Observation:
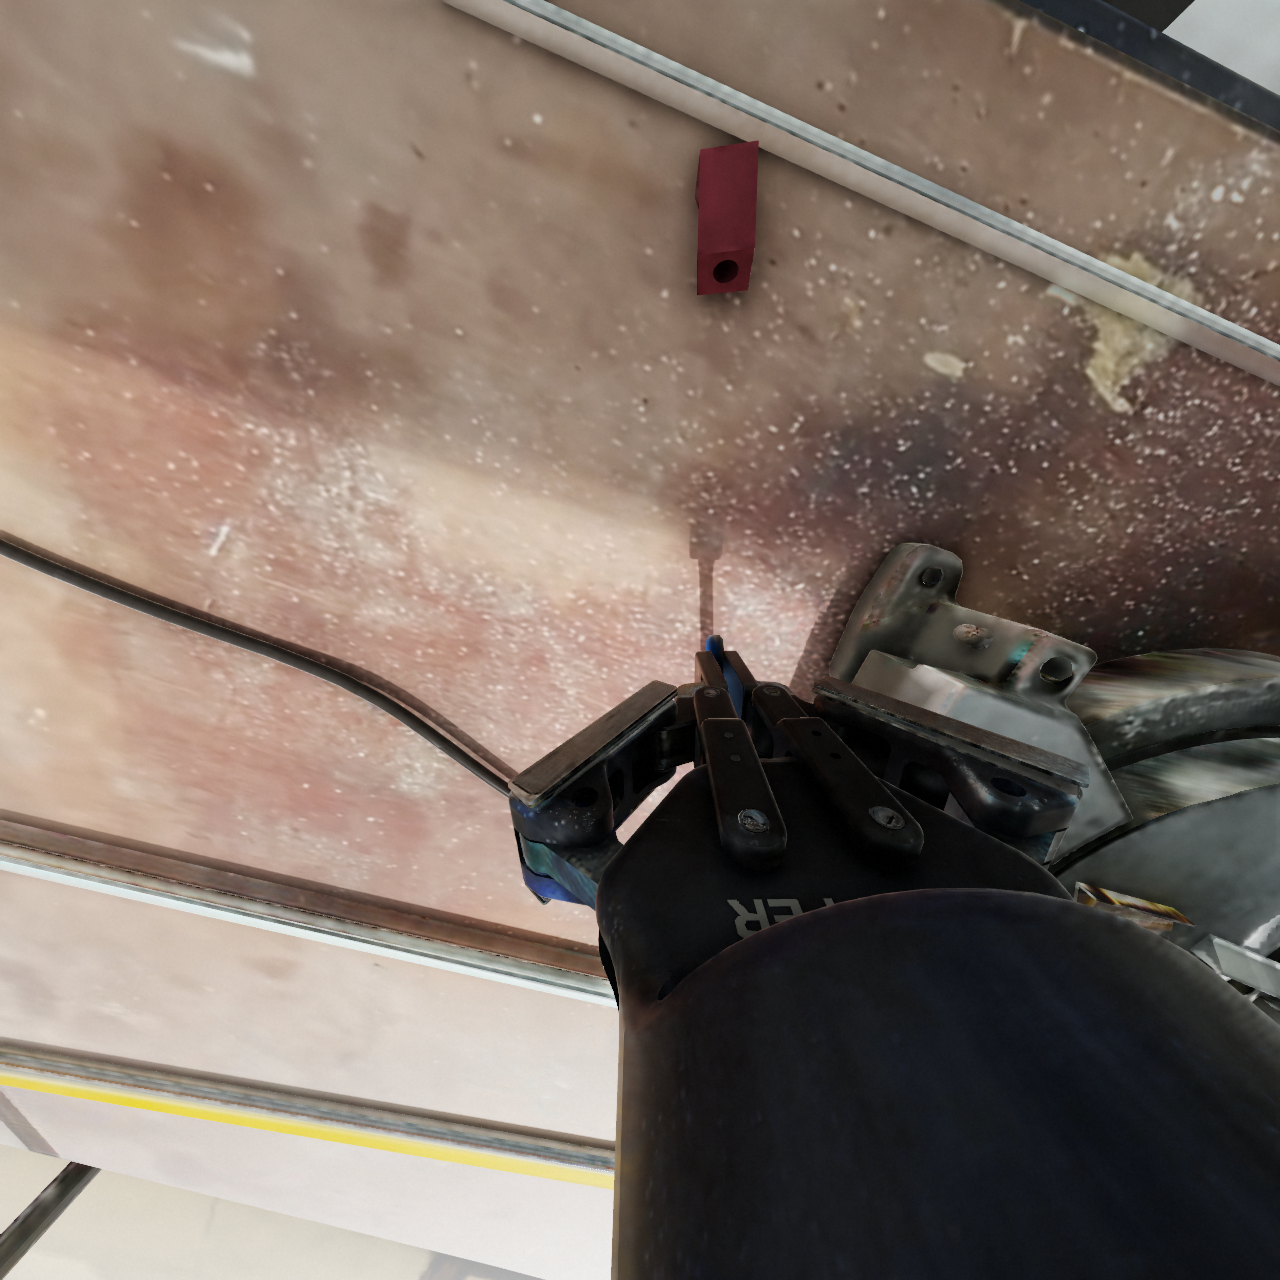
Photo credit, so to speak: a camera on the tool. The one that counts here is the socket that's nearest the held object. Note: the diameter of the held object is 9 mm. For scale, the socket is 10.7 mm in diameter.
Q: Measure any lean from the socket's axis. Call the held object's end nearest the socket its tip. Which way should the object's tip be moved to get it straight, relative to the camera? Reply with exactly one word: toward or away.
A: toward
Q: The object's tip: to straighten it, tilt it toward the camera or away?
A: Toward, by 6°.
